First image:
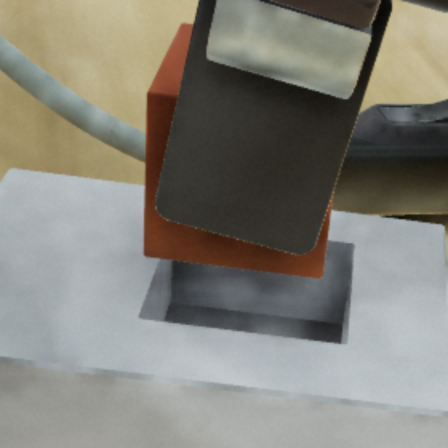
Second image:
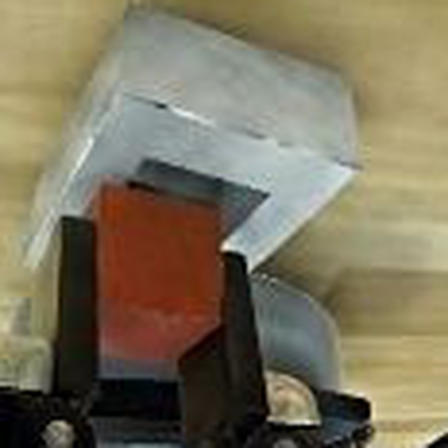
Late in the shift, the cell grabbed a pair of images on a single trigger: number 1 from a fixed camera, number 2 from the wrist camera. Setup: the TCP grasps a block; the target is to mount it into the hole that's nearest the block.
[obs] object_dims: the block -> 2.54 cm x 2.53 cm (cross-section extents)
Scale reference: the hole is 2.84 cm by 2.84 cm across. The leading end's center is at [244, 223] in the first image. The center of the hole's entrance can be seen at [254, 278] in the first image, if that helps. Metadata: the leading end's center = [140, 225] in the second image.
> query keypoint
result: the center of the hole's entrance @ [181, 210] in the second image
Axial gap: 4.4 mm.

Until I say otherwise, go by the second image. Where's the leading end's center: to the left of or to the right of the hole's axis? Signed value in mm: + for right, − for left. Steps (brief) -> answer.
Leading end at [140, 225], hole at [181, 210]
Gap along the axis ≈ 4.4 mm
Pushed straight in, it lands at [141, 207]
Its miss has a component of 39.6 px left
Scale that way ≈ 4.7 px/mm
Offset = 39.6 / 4.7 = 8.4 mm
So: -8.4
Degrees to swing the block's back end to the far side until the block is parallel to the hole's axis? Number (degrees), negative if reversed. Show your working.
If it were straight, the block would be seen about 58° from end-on
It's seen about 59° from end-on
Its back end leans 59 - 58 = 1° to the far side, so its leading end points to the near side
So: -1
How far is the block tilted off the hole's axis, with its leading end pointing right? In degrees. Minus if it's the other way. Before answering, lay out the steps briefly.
Leading end at [140, 225]
20 mm back along its center line: [136, 312]
If it were straight, that would be at [132, 310]
The difference has a component of 4.4 px right
At about 5.16 px/mm, that's 4.4 / 5.16 = 0.9 mm
Its back end leans asin(0.9 / 20) = 3° that way, so its leading end points left
So: -3
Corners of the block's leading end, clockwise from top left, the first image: [175, 172], [333, 193], [322, 280], [142, 258]
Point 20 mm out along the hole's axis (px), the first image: [267, 153]
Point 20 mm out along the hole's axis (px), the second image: [176, 294]
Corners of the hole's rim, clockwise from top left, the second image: [144, 156], [272, 193], [211, 255], [97, 225]
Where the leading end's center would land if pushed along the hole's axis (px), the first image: [242, 249]
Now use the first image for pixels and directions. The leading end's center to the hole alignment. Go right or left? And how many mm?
2.3 mm right
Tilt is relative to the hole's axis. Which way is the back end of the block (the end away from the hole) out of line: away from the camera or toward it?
Toward it
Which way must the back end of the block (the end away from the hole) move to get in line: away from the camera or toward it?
Away from the camera
